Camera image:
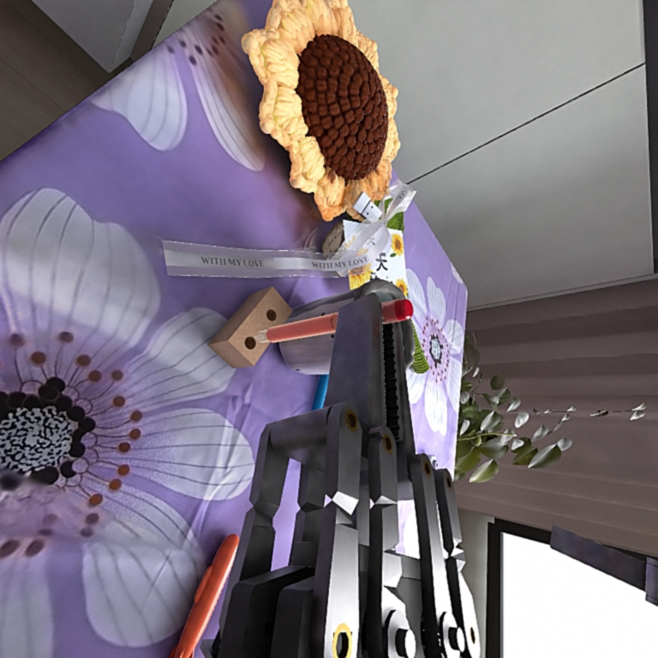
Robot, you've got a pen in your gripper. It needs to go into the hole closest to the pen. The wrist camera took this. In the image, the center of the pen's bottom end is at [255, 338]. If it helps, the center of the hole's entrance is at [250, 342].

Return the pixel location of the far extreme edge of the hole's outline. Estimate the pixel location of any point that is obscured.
[255, 341]

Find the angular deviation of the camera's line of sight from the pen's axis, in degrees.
35°

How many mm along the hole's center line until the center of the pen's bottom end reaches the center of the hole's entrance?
4.5 mm

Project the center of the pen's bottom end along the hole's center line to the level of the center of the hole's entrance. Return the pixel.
[251, 338]

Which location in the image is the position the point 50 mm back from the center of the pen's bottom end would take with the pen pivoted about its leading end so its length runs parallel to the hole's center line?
[301, 328]

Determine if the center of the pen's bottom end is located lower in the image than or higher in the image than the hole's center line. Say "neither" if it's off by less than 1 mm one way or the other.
Higher

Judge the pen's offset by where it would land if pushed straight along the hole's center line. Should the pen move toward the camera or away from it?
toward

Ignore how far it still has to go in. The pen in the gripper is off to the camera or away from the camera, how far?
Away from the camera, 1.7 mm.

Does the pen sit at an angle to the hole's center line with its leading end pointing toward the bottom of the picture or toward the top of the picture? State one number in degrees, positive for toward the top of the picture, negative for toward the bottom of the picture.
1

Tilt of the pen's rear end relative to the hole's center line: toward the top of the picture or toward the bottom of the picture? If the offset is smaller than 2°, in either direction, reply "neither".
neither
